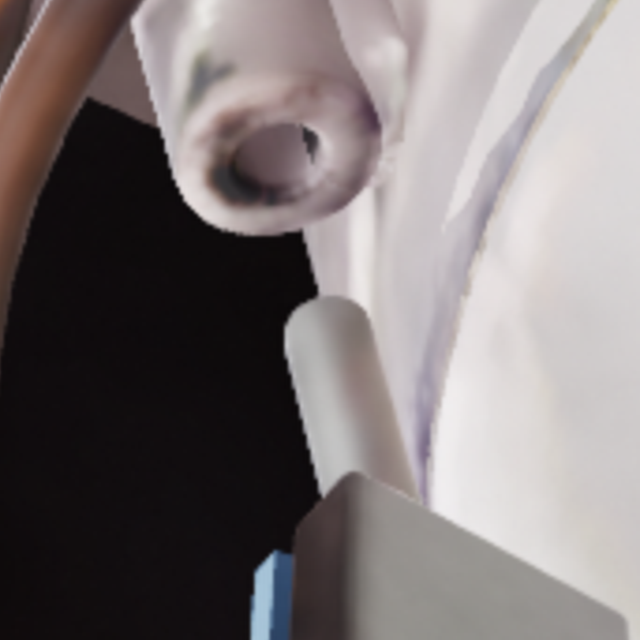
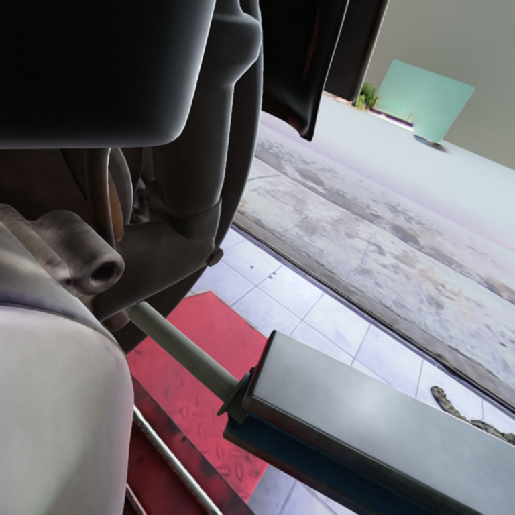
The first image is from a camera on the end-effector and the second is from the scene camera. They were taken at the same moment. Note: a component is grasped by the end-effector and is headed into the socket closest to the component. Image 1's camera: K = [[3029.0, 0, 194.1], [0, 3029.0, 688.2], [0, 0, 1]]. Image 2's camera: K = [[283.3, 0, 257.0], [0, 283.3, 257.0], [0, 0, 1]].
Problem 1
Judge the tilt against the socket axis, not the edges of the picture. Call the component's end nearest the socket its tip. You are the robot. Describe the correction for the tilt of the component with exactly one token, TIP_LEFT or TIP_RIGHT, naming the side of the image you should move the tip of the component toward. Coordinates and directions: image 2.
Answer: TIP_RIGHT

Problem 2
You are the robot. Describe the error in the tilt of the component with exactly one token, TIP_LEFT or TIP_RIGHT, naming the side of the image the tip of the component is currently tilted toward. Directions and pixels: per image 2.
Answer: TIP_LEFT

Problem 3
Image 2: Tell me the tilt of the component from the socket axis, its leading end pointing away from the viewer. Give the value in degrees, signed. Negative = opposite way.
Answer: -7

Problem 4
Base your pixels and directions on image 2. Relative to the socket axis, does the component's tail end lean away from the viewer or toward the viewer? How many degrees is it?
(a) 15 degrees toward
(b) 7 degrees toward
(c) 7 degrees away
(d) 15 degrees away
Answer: c
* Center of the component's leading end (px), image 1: (325, 325)
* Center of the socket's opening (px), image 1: (281, 161)
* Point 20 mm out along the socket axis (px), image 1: (341, 366)
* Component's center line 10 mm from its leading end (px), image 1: (351, 422)
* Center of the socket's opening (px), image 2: (102, 275)
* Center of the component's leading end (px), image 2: (136, 308)
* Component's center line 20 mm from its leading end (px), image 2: (190, 355)
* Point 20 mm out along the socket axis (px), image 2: (144, 318)
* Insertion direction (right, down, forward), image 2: [-0.76, -0.56, 0.34]
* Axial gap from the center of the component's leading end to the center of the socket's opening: 16.0 mm
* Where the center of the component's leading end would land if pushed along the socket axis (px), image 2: (102, 275)
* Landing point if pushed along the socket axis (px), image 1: (278, 163)
